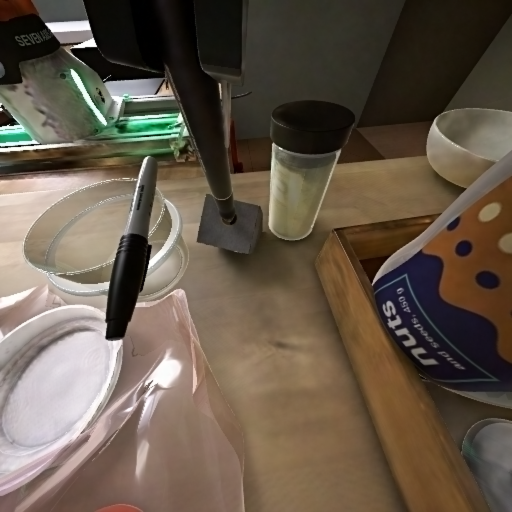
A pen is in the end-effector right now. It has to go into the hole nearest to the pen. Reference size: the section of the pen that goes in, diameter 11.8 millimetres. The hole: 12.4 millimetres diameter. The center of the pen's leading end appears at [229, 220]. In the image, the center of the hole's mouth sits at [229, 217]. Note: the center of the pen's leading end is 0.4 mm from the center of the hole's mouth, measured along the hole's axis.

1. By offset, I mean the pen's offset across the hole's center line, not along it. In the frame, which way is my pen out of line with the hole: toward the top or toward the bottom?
bottom

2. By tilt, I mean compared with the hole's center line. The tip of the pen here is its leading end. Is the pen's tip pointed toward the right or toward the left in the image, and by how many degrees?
Toward the left, 9°

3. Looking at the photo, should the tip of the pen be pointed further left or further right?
It should be pointed further right.

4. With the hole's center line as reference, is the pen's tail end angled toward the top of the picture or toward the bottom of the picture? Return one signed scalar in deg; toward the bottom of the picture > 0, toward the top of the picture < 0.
-11
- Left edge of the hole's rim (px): [221, 217]
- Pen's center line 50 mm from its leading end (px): [222, 191]
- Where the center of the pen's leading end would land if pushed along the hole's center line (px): [229, 220]
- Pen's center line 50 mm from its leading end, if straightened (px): [207, 210]
